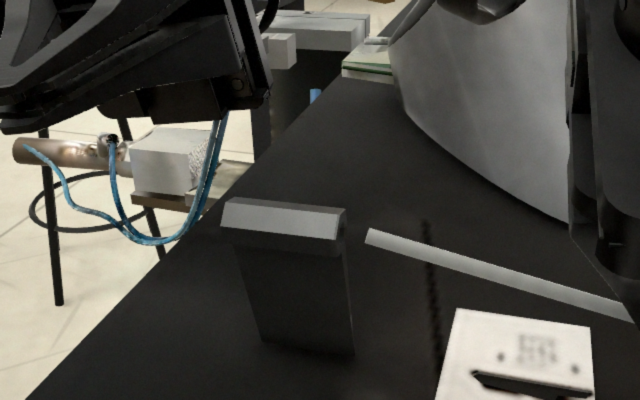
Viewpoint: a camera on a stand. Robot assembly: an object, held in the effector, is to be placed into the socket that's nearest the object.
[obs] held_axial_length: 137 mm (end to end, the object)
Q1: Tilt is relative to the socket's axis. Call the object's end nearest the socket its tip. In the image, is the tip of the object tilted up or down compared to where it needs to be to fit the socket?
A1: up

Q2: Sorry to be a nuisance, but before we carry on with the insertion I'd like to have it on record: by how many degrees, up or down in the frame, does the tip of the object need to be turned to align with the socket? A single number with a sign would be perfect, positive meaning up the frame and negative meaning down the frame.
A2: -10°

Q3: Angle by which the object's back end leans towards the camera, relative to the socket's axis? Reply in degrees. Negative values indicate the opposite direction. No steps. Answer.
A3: -14

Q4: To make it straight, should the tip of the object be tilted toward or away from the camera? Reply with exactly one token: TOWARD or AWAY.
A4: AWAY

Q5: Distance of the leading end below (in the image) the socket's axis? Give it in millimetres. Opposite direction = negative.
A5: -0.1
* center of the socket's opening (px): (341,232)
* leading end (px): (367,235)
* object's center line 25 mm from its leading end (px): (455,261)
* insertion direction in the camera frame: [-0.96, -0.10, 0.25]
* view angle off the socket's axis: 78°
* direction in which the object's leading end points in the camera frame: [-0.96, -0.29, 0.01]
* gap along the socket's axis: 7.1 mm
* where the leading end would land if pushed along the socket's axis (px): (341,232)
